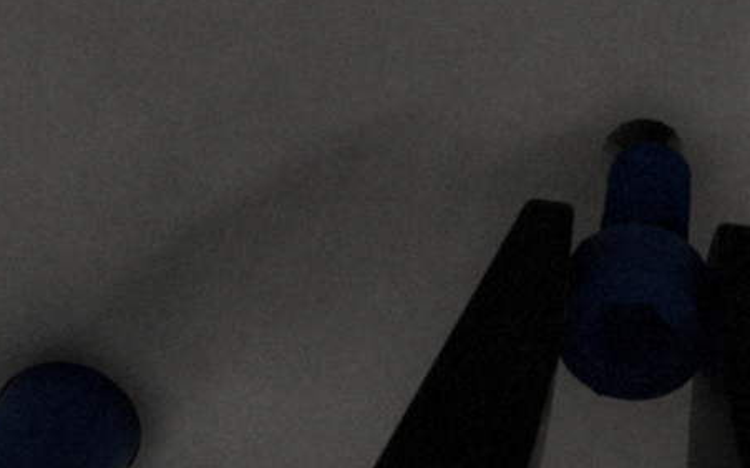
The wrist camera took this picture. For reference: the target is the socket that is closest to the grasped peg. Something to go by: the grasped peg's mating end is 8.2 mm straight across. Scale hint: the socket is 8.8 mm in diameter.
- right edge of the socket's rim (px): (686, 155)
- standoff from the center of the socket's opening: 9.0 mm
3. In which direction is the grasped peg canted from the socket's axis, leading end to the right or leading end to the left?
right
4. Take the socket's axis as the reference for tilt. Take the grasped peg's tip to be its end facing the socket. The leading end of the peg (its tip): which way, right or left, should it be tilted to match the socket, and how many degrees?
Left, 5.5°
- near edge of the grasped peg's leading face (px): (645, 138)
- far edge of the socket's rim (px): (647, 198)
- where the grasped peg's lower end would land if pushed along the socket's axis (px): (646, 143)
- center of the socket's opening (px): (643, 159)
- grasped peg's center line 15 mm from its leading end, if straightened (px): (656, 238)
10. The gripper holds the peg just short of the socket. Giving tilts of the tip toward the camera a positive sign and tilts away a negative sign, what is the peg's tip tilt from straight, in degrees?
+4.6°
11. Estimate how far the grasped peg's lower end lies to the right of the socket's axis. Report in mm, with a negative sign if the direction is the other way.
+0.5
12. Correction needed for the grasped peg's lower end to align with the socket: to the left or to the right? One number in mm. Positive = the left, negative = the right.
+0.5
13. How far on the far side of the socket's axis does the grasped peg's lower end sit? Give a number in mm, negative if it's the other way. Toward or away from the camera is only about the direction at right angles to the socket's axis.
-1.7
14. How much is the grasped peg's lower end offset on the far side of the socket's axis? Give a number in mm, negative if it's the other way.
-1.7
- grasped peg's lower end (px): (650, 175)
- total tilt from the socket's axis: 7.2°
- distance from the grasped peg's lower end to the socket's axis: 1.8 mm
